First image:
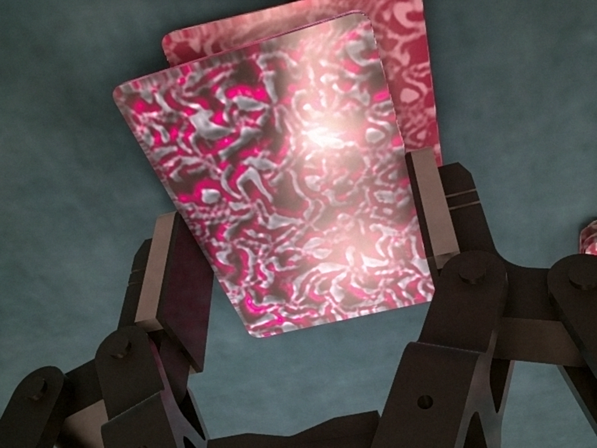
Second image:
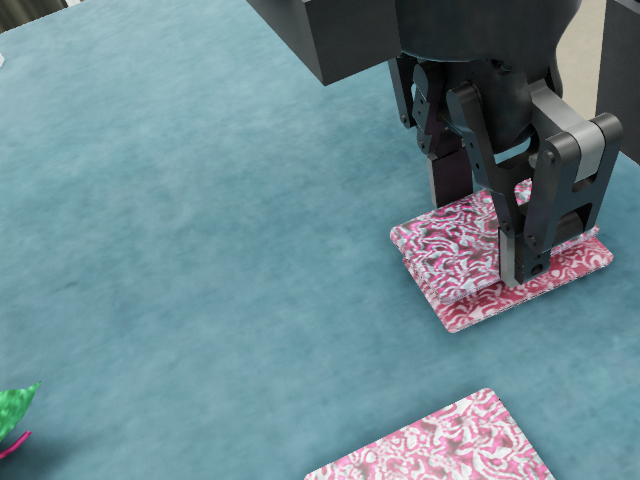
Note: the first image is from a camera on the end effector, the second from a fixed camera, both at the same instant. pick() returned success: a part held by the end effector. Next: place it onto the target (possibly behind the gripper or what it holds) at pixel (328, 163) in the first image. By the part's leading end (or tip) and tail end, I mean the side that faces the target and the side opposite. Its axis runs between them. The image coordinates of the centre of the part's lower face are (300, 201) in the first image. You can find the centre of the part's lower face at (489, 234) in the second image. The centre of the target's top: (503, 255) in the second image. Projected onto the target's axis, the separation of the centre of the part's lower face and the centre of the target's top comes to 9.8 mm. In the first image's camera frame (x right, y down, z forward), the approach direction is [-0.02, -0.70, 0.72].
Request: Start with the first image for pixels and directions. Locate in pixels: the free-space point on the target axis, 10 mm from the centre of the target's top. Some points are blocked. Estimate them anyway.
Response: (330, 188)

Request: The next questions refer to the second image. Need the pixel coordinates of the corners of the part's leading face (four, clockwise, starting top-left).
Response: (387, 235), (528, 173), (601, 233), (443, 306)

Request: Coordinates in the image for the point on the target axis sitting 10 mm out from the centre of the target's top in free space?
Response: (502, 242)

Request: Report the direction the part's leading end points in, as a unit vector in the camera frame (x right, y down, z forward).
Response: [0.18, 0.70, 0.69]

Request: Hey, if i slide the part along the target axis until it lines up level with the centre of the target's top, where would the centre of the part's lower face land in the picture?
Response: (490, 246)

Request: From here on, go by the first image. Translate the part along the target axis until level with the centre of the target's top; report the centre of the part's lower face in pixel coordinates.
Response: (299, 177)

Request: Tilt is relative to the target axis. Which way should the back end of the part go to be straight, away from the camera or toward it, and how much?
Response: Away from the camera, 3.1 degrees.

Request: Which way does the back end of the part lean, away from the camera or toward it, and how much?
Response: Toward the camera, 3.1 degrees.

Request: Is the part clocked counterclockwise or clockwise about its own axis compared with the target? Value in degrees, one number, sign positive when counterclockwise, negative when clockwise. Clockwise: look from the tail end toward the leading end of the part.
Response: 4.3

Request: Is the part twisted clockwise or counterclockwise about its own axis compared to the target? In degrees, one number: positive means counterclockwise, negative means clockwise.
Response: 4.3

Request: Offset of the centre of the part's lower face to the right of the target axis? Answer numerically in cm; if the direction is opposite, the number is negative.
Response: -0.78

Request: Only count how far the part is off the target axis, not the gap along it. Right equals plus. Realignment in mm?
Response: 7.8 mm

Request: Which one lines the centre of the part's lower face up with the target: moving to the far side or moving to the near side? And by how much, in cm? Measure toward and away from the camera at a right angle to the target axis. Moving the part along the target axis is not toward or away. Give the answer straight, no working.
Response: 0.40 cm to the near side

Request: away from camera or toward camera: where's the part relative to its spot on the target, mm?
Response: away from camera, 4.0 mm

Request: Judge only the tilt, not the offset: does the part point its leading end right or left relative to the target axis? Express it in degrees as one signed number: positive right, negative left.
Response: 0.7
